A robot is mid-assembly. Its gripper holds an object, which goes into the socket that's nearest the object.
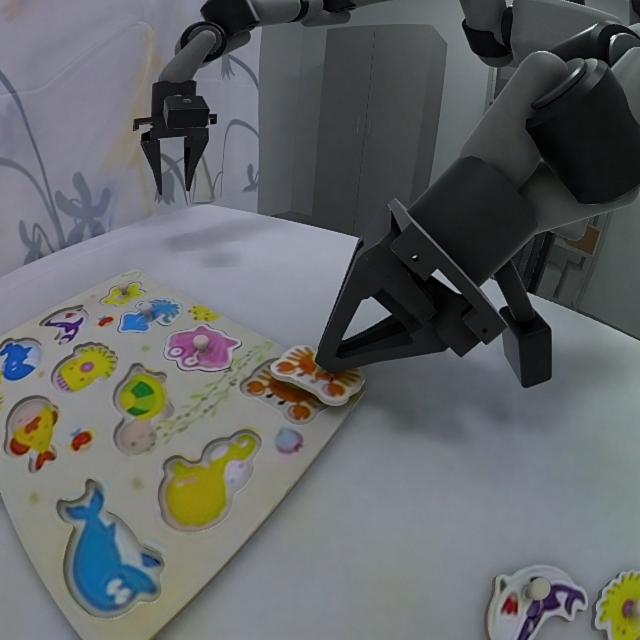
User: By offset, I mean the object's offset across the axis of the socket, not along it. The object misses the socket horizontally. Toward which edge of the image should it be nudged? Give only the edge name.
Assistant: left
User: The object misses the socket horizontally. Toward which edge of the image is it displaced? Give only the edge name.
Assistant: right
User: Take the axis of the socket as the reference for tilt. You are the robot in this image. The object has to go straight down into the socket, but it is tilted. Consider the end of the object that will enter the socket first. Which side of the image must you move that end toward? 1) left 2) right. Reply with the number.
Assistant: 2
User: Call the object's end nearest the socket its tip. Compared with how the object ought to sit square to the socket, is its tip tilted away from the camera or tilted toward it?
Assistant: Toward it
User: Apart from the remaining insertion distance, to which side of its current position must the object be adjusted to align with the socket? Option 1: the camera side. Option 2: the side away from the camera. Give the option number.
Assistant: 1
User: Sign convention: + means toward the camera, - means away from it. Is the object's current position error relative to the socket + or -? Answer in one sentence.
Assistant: The error is -.
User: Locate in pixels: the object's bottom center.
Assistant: x=317, y=374
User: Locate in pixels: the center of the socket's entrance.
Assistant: x=287, y=388
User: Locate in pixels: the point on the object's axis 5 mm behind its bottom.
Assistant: x=318, y=368
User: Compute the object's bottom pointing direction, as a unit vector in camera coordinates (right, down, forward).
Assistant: [-0.12, 0.88, 0.46]
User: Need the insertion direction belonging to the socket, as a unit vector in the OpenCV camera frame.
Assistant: [-0.08, 0.84, 0.54]
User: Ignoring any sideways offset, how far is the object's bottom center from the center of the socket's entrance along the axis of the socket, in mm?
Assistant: 7.2 mm
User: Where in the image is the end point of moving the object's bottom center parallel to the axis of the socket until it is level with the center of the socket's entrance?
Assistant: x=317, y=382
